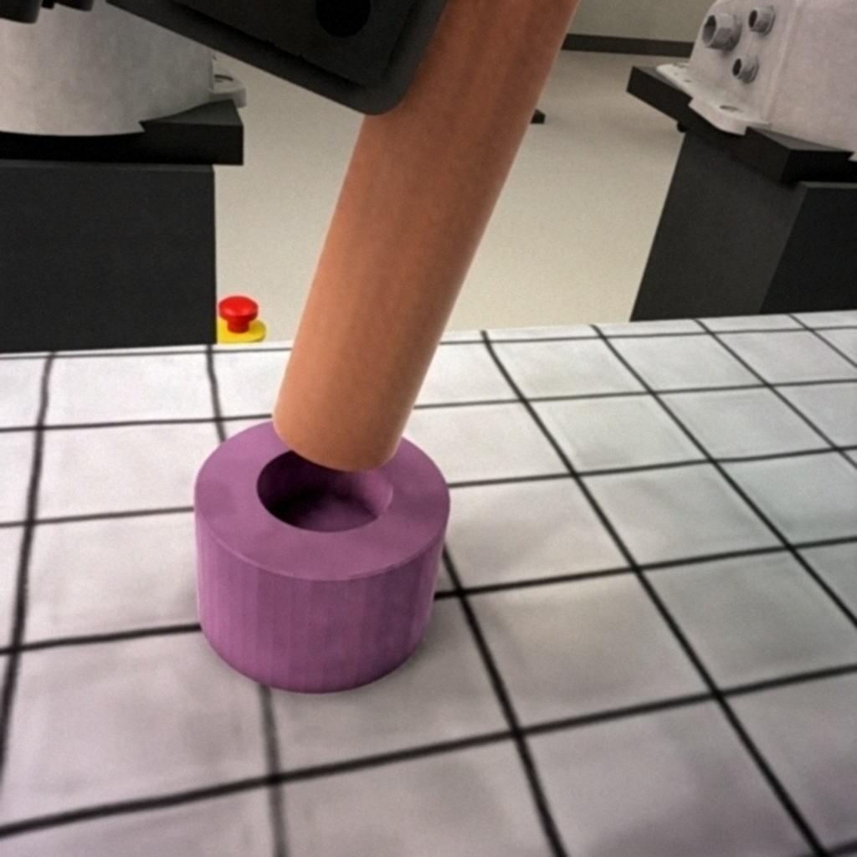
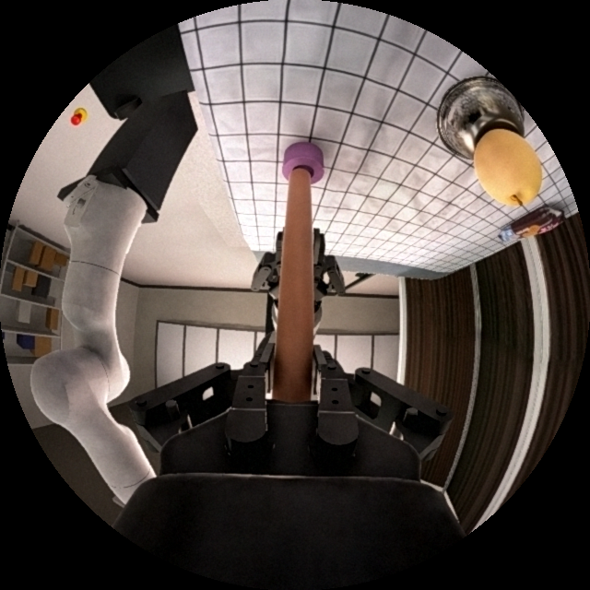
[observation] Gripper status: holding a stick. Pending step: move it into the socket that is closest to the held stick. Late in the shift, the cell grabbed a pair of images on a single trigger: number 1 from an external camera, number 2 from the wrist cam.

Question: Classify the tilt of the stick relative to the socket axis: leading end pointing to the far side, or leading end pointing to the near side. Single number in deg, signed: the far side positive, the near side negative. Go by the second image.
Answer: 13
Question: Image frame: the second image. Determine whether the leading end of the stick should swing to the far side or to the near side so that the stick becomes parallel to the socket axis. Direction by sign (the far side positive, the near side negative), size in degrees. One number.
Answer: -13
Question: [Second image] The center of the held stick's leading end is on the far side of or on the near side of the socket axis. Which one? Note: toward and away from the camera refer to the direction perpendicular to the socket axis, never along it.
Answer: Near side
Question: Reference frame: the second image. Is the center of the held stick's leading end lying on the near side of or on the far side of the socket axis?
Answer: Near side
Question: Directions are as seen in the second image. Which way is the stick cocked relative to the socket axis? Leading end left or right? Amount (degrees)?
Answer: 0 degrees
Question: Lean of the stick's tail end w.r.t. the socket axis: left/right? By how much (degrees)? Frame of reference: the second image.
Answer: 0 degrees
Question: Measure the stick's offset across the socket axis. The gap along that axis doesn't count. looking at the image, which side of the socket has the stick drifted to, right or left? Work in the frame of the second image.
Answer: left
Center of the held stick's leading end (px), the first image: [332, 436]
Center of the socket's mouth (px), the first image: [325, 486]
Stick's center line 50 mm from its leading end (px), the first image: [414, 205]
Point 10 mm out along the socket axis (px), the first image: [328, 447]
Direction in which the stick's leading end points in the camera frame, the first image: [-0.34, 0.81, 0.47]
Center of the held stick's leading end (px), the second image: [299, 176]
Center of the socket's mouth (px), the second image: [303, 172]
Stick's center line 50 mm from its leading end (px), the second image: [298, 201]
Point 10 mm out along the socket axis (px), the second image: [302, 178]
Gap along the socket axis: 10 mm
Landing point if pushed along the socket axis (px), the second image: [300, 171]
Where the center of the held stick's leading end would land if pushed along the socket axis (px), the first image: [329, 473]
